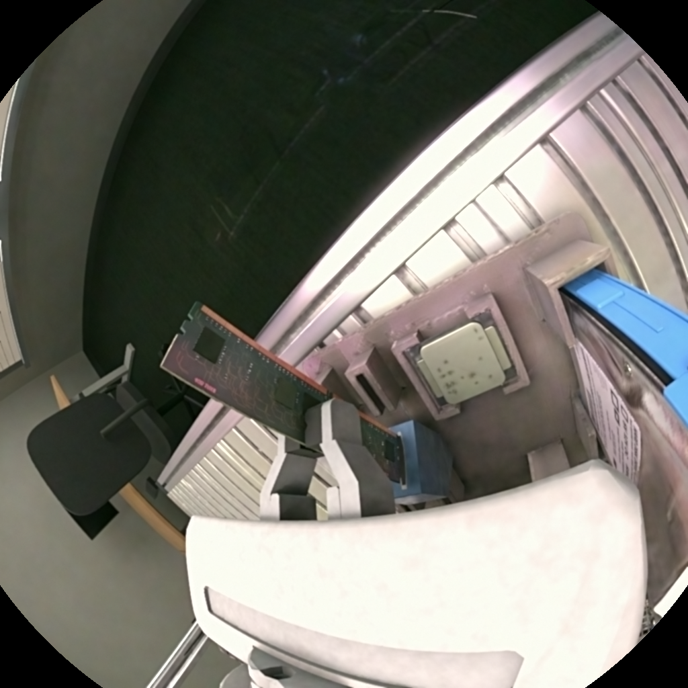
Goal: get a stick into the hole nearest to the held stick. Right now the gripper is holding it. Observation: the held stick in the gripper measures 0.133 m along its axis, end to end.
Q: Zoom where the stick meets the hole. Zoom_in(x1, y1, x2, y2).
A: zoom_in(240, 340, 420, 520)
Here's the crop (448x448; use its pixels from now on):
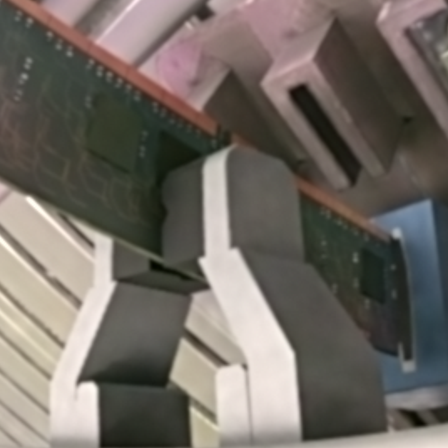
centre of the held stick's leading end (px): [395, 295]
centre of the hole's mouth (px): [402, 298]
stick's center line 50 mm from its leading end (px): [255, 224]
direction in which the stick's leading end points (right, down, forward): [0.65, 0.54, 0.54]
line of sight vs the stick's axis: 36°
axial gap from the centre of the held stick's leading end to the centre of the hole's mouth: 3.3 mm
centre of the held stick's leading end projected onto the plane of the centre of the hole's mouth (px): [402, 297]

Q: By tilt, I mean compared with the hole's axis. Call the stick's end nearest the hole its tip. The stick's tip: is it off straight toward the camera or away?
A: Toward, by 3°.

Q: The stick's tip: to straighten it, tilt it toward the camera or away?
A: Away, by 3°.
